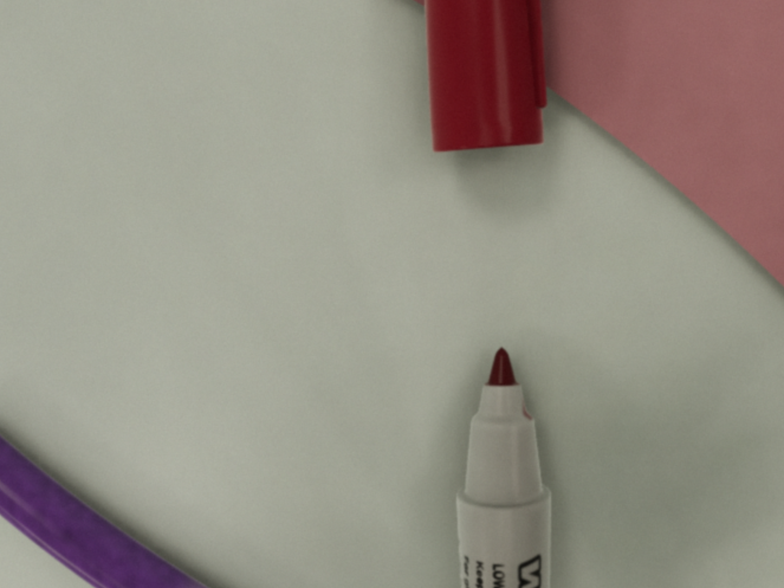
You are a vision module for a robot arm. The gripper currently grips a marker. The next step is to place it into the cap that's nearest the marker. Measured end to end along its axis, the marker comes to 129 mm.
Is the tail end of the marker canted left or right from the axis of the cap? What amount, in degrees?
left, 4°

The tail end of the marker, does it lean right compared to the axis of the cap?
no

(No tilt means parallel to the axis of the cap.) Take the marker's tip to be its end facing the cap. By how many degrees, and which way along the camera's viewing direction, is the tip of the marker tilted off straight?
15° away from the camera

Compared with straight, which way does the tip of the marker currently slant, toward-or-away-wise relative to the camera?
Away from the camera

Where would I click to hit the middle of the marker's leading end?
(501, 346)

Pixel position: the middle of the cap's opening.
(488, 147)

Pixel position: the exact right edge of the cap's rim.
(537, 144)

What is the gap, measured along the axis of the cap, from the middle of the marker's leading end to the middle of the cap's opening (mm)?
32.2 mm

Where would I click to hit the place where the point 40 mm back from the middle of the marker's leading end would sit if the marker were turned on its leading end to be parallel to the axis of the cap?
(518, 539)

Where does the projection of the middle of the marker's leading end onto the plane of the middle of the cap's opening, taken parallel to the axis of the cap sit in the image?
(486, 147)

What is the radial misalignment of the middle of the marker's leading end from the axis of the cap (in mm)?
6.0 mm
